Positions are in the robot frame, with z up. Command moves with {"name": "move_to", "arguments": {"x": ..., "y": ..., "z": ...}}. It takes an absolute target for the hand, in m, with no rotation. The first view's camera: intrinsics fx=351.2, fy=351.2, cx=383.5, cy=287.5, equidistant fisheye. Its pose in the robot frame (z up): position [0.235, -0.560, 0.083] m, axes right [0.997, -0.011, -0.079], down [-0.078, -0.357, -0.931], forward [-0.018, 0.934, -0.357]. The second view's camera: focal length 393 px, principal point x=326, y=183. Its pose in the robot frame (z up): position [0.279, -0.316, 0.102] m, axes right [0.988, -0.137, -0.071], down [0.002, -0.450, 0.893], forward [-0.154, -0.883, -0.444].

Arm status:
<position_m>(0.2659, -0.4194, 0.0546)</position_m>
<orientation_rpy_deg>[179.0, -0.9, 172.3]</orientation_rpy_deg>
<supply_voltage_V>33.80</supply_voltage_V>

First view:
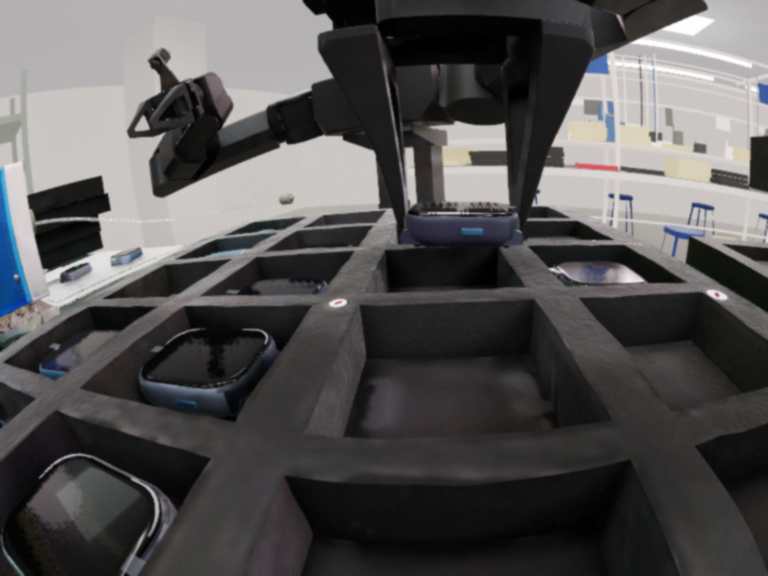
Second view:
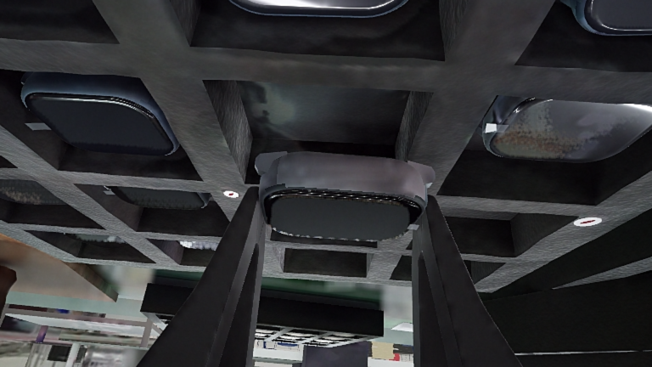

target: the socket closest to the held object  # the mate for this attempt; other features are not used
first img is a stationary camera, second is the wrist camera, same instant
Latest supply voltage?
33.80 V
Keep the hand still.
{"name": "move_to", "arguments": {"x": 0.2659, "y": -0.4194, "z": 0.0546}}
